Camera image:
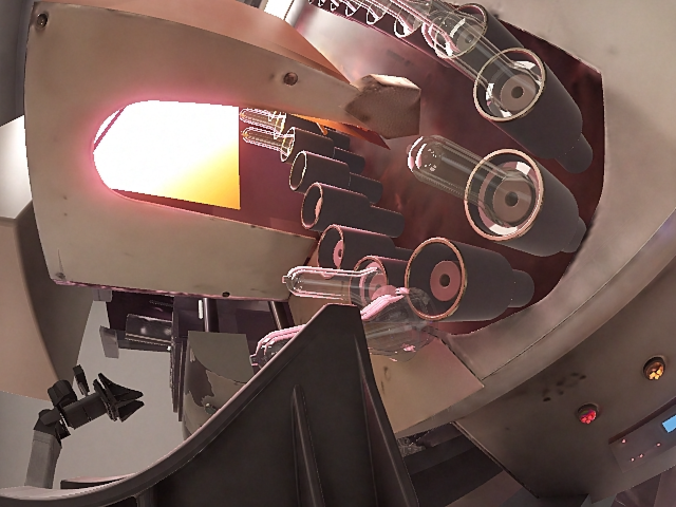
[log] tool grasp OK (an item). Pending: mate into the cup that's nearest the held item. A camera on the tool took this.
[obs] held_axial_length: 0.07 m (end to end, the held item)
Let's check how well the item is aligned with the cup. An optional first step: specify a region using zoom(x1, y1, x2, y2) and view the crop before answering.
zoom(170, 107, 570, 507)
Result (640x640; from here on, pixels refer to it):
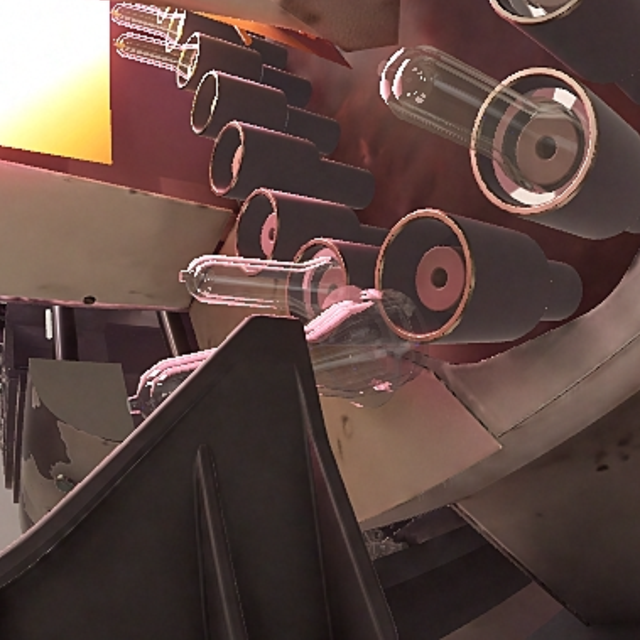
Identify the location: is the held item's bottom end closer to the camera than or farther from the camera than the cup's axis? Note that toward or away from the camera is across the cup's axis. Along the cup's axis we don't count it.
Closer
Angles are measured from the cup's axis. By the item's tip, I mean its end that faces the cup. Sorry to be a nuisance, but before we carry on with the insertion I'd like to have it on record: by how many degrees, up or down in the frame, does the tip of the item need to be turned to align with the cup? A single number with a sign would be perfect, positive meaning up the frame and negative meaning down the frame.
-14°
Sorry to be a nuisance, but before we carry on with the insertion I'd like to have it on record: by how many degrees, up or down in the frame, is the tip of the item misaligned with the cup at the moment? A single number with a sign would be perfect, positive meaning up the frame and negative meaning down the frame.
+14°
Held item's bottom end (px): (394, 336)
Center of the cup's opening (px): (419, 276)
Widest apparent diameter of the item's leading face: 95 px
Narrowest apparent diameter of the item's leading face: 63 px
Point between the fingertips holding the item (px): (257, 335)
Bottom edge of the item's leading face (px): (398, 381)
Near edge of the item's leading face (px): (429, 340)
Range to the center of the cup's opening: 14.7 cm
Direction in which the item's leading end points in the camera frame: [0.87, -0.11, 0.49]
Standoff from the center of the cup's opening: 13 mm
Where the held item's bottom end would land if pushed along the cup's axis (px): (426, 336)
